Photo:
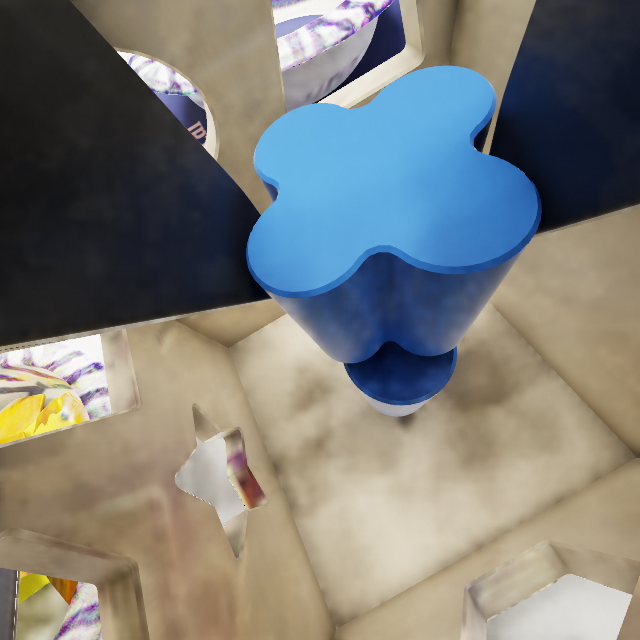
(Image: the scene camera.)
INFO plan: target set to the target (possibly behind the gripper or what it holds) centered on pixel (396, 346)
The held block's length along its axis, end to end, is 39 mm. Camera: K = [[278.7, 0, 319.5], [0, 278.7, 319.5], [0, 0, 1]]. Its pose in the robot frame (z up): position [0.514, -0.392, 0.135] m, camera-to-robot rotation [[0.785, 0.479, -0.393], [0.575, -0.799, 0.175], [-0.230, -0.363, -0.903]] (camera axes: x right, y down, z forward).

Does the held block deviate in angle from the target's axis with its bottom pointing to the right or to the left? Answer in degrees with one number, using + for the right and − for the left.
1

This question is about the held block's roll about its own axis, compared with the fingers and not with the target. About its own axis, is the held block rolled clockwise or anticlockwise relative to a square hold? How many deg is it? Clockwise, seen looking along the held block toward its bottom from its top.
Clockwise, 3°

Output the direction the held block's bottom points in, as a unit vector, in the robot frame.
[0.02, 0.02, -1.00]

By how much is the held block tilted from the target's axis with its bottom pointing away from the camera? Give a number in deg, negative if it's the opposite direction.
1

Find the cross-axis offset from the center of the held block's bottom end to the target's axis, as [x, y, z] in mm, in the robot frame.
[10.0, -9.9, 0.0]

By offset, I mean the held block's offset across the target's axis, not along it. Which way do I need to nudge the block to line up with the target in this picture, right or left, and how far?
Right, 3.2 mm

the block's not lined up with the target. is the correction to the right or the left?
to the right

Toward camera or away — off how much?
13.7 mm away from the camera.

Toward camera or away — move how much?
13.7 mm toward the camera.

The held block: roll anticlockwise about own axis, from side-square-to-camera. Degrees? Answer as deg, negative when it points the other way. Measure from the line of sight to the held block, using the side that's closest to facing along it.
1

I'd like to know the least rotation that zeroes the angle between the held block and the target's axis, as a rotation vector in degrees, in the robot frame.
[-1, 1, 0]

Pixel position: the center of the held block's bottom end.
(382, 292)

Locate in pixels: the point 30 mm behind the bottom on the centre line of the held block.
(373, 214)

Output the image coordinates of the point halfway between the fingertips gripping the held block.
(387, 238)

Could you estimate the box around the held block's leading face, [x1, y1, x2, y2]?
[314, 224, 474, 366]

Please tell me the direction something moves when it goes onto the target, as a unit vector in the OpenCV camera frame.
[0.23, 0.36, 0.90]

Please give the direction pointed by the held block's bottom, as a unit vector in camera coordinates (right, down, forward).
[0.26, 0.35, 0.90]

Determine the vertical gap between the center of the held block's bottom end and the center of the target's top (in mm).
3.5 mm

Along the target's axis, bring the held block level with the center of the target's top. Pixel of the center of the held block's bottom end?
(383, 298)

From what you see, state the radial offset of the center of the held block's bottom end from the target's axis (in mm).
14.1 mm
